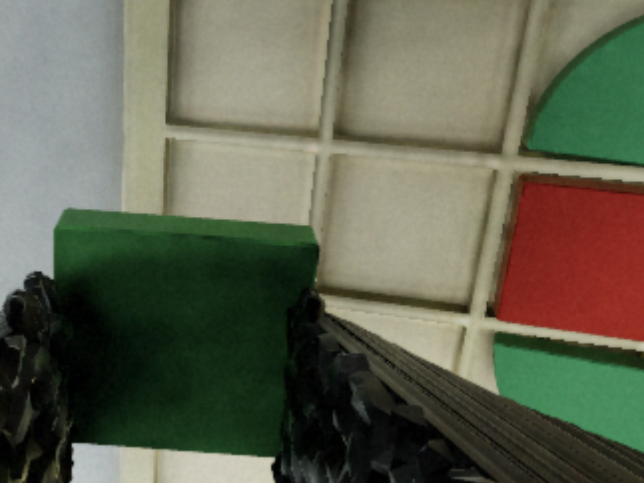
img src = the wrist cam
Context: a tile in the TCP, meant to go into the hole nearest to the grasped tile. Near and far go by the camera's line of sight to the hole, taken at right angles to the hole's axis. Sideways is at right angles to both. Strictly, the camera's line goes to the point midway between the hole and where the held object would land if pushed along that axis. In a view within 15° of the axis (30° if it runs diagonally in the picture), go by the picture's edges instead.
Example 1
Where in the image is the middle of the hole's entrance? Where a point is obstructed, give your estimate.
(233, 215)
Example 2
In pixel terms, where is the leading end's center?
(180, 325)
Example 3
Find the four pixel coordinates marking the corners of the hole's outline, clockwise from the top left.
(163, 135), (316, 151), (302, 293), (160, 272)
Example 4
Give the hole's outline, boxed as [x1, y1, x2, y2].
[160, 135, 316, 293]
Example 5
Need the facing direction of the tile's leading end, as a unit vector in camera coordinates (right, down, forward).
[0.03, -0.34, 0.94]
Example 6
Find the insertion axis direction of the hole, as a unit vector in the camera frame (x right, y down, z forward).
[0.24, -0.31, 0.92]
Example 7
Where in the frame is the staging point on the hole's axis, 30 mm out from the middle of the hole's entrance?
(198, 289)
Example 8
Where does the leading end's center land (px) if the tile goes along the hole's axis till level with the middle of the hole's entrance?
(254, 171)
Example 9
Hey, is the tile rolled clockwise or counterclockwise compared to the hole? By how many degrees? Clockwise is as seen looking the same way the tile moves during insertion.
1.8° clockwise
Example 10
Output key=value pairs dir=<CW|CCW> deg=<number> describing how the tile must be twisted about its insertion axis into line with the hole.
dir=CCW deg=1.8
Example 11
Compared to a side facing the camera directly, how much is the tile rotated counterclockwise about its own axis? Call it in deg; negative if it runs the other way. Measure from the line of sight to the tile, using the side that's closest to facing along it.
-0.1
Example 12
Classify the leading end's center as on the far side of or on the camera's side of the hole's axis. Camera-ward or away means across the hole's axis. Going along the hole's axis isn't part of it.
camera's side
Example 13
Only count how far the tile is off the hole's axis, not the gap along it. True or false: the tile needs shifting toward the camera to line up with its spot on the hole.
False
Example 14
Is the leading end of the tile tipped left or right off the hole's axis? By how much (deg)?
11.4° left
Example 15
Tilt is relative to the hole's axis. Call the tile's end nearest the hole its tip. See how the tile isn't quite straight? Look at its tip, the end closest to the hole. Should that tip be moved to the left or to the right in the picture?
Right
